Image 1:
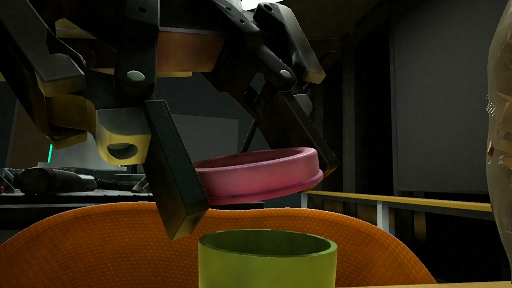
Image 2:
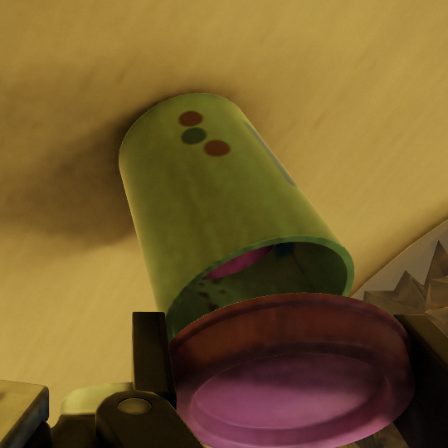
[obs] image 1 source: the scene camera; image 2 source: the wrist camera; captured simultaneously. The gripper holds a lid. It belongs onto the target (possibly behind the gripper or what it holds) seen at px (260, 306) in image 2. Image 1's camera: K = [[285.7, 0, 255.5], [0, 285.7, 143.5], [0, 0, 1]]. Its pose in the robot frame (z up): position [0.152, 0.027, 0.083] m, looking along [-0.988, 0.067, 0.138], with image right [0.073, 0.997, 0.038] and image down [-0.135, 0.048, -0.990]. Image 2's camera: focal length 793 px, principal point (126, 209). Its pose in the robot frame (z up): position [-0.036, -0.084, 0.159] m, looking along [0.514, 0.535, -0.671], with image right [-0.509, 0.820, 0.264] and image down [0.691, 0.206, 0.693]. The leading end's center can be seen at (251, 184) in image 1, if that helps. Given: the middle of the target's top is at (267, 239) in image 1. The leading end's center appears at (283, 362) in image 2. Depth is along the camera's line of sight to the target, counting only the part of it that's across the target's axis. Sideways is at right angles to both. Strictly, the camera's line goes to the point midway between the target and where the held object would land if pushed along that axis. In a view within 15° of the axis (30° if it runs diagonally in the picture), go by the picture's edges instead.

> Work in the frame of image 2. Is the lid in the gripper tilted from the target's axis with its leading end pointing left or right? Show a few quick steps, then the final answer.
Leading end at (283, 362)
10 mm back along its center line: (290, 408)
If it were straight, that would be at (303, 405)
The difference has a component of 13.3 px left
At about 5.24 px/mm, that's 13.3 / 5.24 = 2.5 mm
Its back end leans asin(2.5 / 10) = 14° that way, so its leading end points right
Final answer: Right

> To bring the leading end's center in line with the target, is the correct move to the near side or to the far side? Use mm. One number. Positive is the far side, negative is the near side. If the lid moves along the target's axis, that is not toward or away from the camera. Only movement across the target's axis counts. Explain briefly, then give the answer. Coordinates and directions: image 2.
Image 2: leading end at (283, 362), target at (260, 306)
Image 1: leading end at (251, 184), target at (267, 239)
Let g be the gap along the axis, d the offset away from image 2's camera, and s the offset to the right in image 2
s ≈ -0.9 mm
In image 2 it looks 11.9 mm out along the axis: 0.85 g + 0.53 d = 11.9
In image 1 it looks -6.0 mm across the axis (right is positive): 0.87 d + 0.49 s = -6.0
Solving: g = 18.0 mm, d = -6.4 mm
Final answer: +6.4

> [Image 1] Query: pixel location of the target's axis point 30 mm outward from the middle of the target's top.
(270, 149)

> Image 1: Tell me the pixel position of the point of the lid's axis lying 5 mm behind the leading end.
(249, 170)

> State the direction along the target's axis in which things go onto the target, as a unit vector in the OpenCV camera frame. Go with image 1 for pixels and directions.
[-0.04, 0.99, -0.14]

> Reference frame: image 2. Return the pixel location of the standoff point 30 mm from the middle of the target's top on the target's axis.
(318, 425)

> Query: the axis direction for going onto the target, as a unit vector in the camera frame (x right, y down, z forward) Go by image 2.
[-0.26, -0.69, 0.67]

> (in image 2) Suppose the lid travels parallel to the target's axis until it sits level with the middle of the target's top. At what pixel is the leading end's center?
(249, 293)

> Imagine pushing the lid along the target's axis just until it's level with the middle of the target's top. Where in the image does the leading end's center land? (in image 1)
(249, 237)
